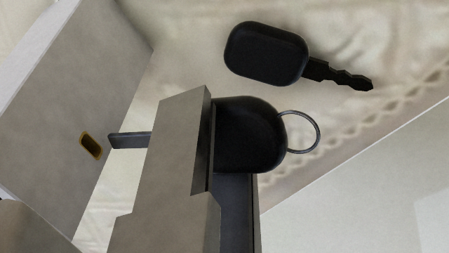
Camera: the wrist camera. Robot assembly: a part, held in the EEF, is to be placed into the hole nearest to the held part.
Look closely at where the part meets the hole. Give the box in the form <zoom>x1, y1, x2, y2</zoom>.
<zoom>30, 70, 140, 180</zoom>
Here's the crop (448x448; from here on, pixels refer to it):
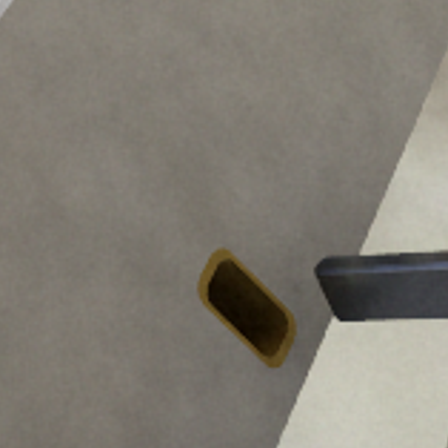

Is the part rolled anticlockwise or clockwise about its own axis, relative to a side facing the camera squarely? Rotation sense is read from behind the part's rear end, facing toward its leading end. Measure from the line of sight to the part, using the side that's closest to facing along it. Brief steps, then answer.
Across its leading end, its midline runs from (315, 261) to (342, 318)
Square to the camera, that would run from (327, 255) to (330, 324)
So it's rolled about 32° anticlockwise
Answer: Anticlockwise

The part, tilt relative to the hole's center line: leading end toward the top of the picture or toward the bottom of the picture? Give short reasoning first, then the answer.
Leading end at (328, 289)
10 mm back along its center line: (419, 285)
If it were straight, that would be at (414, 255)
The difference has a component of 30.0 px toward the bottom of the picture
At about 11.78 px/mm, that's 30.0 / 11.78 = 2.5 mm
Its rear end leans asin(2.5 / 10) = 14° that way, so its leading end points toward the top of the picture
Answer: Up

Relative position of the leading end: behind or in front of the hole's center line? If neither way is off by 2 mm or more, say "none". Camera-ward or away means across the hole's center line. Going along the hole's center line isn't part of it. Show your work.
Leading end at (328, 289), hole at (248, 308)
Gap along the axis ≈ 4.3 mm
Pushed straight in, it lands at (293, 304)
Its miss has a component of 43.2 px away from the viewer
Scale that way ≈ 7.75 px/mm
Offset = 43.2 / 7.75 = 5.6 mm
Answer: Behind
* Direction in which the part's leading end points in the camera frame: [-0.88, 0.05, 0.47]
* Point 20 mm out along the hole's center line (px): (423, 237)
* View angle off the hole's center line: 48°
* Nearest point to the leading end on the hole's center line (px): (284, 293)
